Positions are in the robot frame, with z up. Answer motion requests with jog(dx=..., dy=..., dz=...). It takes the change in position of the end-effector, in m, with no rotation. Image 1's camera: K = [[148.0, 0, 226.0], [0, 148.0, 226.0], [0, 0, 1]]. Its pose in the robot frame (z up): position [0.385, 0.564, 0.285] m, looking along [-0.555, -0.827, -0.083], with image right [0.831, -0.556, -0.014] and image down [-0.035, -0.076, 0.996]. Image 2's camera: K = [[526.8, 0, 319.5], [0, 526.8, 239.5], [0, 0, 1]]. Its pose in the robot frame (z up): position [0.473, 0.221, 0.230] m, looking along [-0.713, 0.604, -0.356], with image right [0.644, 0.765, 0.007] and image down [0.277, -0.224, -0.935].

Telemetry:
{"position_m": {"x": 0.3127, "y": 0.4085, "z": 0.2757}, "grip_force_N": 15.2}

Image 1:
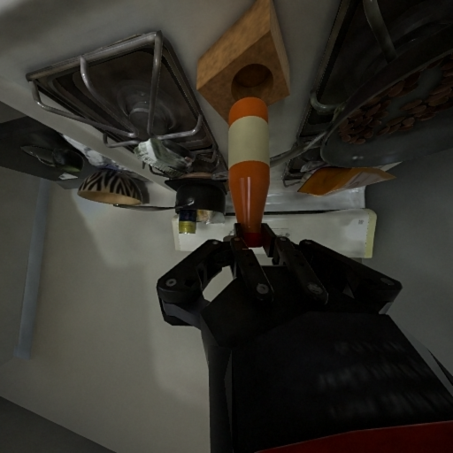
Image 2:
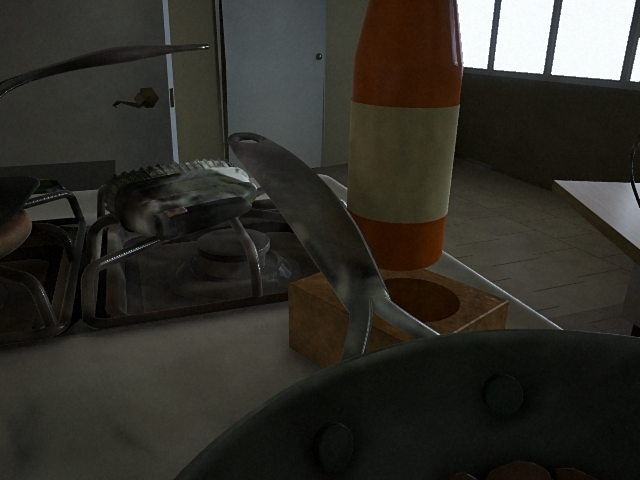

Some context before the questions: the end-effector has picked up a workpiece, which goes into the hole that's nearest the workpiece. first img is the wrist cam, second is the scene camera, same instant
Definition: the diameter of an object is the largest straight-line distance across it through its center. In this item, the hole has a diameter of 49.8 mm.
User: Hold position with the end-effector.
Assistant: jog(dx=0.0000, dy=0.0000, dz=0.0000)
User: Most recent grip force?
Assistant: 15.2 N
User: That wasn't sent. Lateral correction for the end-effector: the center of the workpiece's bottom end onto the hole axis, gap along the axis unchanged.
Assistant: jog(dx=0.0081, dy=0.0065, dz=0.0000)
